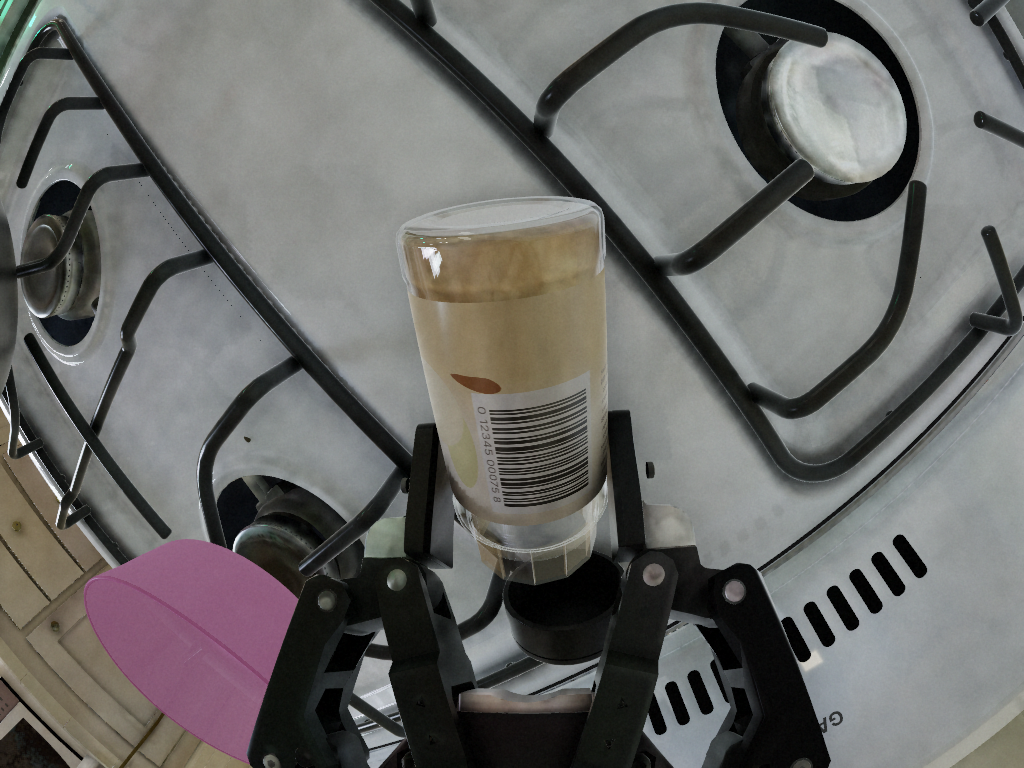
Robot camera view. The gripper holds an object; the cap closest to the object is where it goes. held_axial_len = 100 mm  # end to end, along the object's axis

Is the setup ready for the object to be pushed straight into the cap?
No. Tilt the object's rear end 3 deg left and 12 deg away from the camera, pivoting on its leading end. Shift the object 6.7 mm right and 1.7 mm away from the camera. Then slide it straight in.
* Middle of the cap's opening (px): [564, 585]
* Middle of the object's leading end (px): [536, 537]
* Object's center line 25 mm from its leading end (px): [529, 479]
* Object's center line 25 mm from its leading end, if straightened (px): [523, 469]
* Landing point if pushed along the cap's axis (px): [546, 591]
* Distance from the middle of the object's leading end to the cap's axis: 6.9 mm
